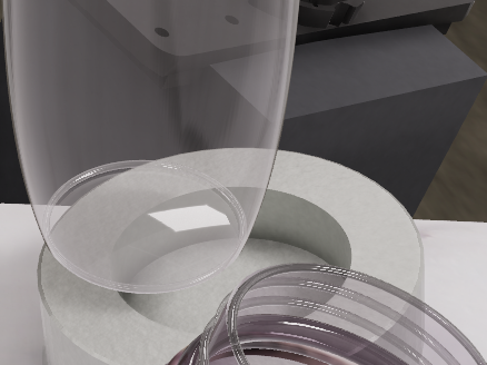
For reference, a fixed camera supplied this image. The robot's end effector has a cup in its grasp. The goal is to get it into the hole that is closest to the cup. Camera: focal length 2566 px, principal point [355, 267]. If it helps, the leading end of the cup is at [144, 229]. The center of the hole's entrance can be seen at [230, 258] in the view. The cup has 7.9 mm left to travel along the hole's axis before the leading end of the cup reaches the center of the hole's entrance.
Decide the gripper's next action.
Swing the cup's rear end 5.1° left and 2.7° farther from the camera, pivoting on its leading end. Shift the cup 25.5 mm right and 7.6 mm closer to the camera. Then guide it straight in.

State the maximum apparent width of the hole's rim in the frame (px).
242

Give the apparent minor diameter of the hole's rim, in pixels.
148

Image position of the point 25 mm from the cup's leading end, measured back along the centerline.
[146, 164]

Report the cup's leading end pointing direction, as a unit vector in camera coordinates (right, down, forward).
[-0.07, 0.76, 0.64]

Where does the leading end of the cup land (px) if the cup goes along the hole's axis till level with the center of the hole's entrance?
[146, 249]

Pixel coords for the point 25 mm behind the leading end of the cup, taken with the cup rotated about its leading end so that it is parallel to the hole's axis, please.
[138, 162]

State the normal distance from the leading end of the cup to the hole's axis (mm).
26.7
